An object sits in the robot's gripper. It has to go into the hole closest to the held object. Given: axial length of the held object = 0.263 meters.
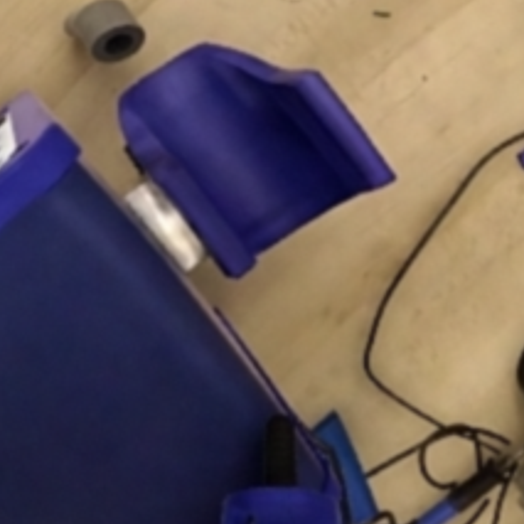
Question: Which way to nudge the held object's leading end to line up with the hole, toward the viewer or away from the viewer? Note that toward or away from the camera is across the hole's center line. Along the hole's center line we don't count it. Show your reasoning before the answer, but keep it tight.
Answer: Leading end at [280, 416], hole at [118, 44]
Gap along the axis ≈ 133.1 mm
Pushed straight in, it lands at [99, 62]
Its miss has a component of 8.0 px away from the viewer
Scale that way ≈ 1.84 px/mm
Offset = 8.0 / 1.84 = 4.3 mm
So: toward

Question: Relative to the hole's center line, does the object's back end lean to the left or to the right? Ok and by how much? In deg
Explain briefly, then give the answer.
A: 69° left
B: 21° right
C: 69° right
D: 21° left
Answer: Leading end at [280, 416]
20 mm back along its center line: [279, 486]
If it were straight, that would be at [308, 483]
The difference has a component of 26.6 px to the left
At about 3.65 px/mm, that's 26.6 / 3.65 = 7.3 mm
Its back end leans asin(7.3 / 20) = 21° that way, so its leading end points to the right
So: D

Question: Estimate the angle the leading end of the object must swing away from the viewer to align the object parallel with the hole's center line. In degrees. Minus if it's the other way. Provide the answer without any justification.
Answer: -21

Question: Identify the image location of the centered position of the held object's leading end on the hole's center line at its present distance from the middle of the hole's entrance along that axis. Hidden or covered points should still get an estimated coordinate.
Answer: [308, 404]
